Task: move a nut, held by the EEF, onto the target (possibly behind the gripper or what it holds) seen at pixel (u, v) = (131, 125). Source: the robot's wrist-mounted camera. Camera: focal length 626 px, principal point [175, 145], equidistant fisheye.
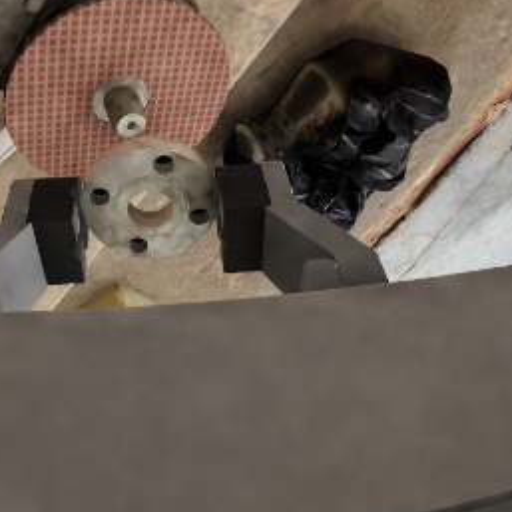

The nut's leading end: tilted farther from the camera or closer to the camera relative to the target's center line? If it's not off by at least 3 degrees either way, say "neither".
farther
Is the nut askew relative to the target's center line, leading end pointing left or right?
right
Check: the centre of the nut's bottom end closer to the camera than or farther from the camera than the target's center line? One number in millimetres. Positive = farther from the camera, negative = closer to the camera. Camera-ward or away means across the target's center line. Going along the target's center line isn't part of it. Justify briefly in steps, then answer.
Leading end at [149, 193], target at [131, 125]
Gap along the axis ≈ 26.6 mm
Pushed straight on, it lands at [120, 121]
Its miss has a component of 8.0 px closer to the camera
Scale that way ≈ 2.9 px/mm
Offset = 8.0 / 2.9 = 2.8 mm
Final answer: -2.8
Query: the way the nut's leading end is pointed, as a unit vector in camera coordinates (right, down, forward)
[-0.04, -0.51, 0.86]
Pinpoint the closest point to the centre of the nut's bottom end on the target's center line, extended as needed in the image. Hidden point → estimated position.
[161, 197]
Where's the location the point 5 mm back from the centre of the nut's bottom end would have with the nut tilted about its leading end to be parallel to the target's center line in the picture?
[156, 209]
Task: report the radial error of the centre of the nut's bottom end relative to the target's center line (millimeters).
3.4
